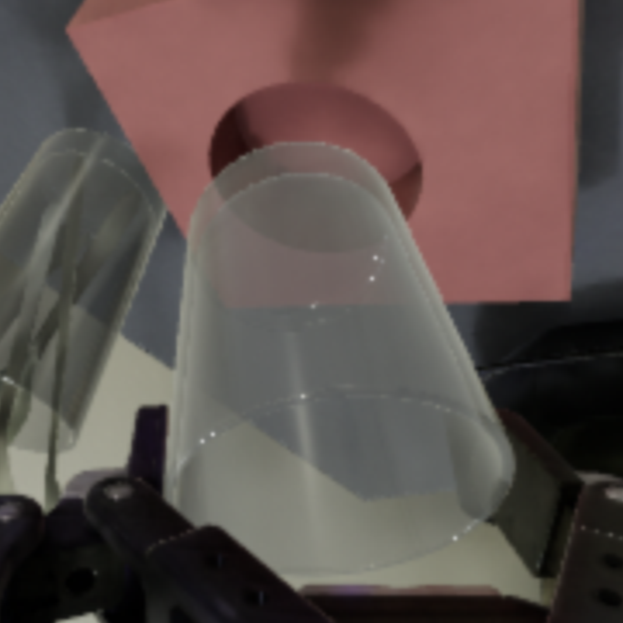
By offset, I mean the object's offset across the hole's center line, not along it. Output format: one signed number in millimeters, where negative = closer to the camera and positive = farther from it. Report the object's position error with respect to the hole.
5.8
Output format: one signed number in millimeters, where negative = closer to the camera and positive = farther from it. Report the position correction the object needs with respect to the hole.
-5.8
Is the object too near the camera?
No
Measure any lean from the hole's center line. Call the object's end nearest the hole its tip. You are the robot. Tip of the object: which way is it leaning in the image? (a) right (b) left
b
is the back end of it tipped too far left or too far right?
right
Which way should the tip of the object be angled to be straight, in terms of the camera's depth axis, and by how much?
Toward the camera, 15°
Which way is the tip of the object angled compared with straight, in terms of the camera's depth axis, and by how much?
Away from the camera, 15°
